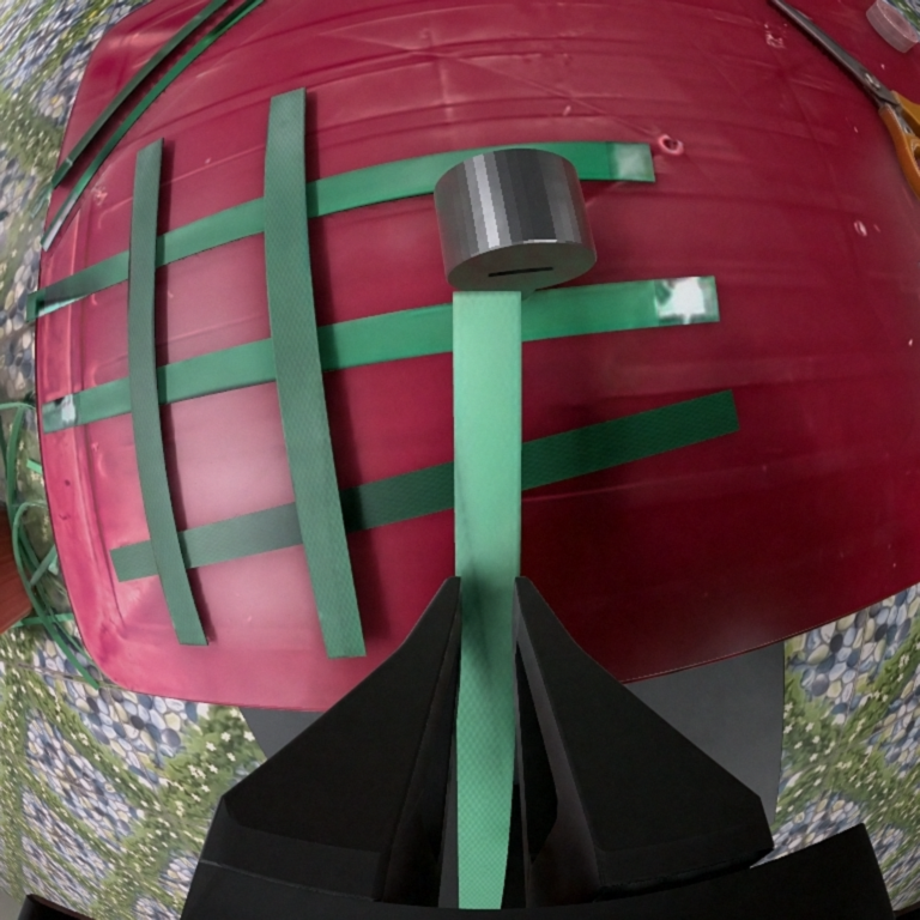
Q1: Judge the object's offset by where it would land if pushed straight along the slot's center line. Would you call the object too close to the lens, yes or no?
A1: Yes
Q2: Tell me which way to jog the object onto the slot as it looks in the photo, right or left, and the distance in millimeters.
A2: Right, 10 millimeters
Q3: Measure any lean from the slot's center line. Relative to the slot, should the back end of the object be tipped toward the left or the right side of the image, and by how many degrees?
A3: Toward the right side, 7.3 degrees
